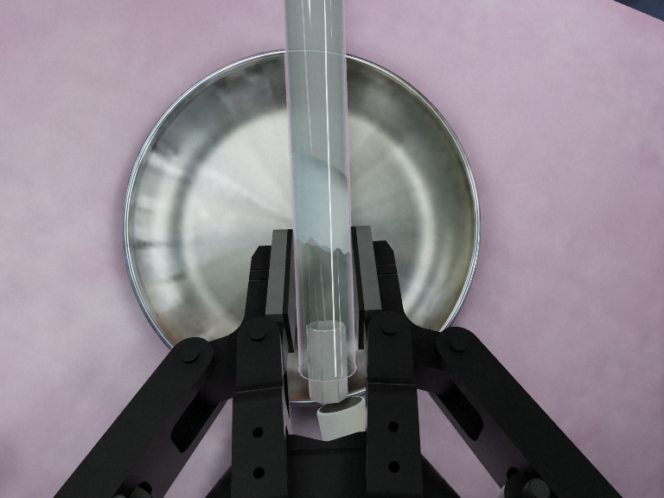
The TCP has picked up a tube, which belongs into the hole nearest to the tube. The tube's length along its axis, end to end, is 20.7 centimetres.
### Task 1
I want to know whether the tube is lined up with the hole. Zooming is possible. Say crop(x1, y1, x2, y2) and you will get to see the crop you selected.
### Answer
crop(250, 280, 450, 480)
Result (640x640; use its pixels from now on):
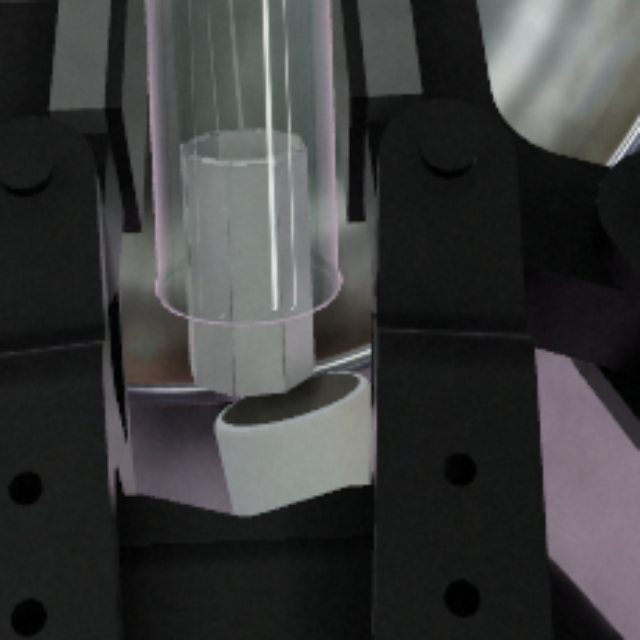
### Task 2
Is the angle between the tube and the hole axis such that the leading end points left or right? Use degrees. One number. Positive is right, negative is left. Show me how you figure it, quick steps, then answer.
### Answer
Leading end at (251, 368)
30 mm back along its center line: (241, 112)
If it were straight, that would be at (183, 112)
The difference has a component of 55.8 px right
At about 8.9 px/mm, that's 55.8 / 8.9 = 6.3 mm
Its back end leans asin(6.3 / 30) = 12° that way, so its leading end points left
Answer: -12
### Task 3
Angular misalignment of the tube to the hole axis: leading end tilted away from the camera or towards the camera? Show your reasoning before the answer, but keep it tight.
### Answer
If it were straight, the tube would be seen about 77° from end-on
It's seen about 66° from end-on
Its back end leans 77 - 66 = 11° towards the camera, so its leading end points away from the camera
Answer: Away
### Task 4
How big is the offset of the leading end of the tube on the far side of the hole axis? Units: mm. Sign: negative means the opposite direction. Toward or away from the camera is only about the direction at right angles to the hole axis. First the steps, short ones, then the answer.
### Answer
Leading end at (251, 368), hole at (290, 398)
Gap along the axis ≈ 3.8 mm
Pushed straight in, it lands at (260, 401)
Its miss has a component of 6.0 px away from the camera
Scale that way ≈ 2.26 px/mm
Offset = 6.0 / 2.26 = 2.7 mm
Answer: 2.7
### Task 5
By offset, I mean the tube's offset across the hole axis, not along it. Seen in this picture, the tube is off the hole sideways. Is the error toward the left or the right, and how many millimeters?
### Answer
Toward the left, 3.4 mm
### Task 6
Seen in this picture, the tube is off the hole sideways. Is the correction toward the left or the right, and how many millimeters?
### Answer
Toward the right, 3.4 mm
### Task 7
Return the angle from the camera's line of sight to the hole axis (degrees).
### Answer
76
